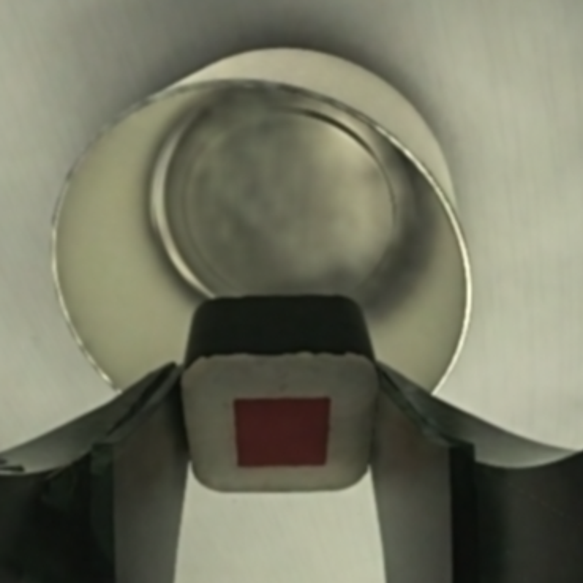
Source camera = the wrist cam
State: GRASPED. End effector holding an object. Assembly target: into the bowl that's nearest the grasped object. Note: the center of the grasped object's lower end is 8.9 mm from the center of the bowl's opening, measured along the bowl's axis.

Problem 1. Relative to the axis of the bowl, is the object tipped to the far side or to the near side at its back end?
Near side

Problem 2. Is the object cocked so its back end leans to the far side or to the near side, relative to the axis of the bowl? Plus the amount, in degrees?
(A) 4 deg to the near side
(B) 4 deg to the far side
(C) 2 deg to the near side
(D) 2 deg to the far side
A

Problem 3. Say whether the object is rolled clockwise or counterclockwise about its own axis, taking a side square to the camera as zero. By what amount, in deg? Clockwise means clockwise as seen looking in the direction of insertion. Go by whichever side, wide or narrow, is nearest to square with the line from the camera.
Clockwise, 1 deg

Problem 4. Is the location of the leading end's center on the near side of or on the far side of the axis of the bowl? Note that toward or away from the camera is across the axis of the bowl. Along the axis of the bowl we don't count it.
Far side

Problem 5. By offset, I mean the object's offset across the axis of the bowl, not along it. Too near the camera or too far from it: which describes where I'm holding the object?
Too far from it.

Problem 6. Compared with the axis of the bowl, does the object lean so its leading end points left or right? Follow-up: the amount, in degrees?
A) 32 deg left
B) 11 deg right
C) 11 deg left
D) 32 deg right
C

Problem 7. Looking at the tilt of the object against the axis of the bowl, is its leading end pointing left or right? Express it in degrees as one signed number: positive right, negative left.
-11

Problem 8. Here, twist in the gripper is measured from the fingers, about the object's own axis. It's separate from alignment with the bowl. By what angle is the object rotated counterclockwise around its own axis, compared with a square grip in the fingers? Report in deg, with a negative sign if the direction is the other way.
-1
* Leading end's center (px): (278, 364)
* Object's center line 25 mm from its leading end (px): (280, 432)
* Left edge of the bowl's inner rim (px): (55, 232)
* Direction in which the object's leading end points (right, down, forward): [0.02, -0.56, 0.83]
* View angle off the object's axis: 37 deg
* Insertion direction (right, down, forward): [0.23, -0.56, 0.80]
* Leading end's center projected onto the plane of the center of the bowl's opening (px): (284, 344)
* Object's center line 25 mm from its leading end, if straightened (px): (257, 431)
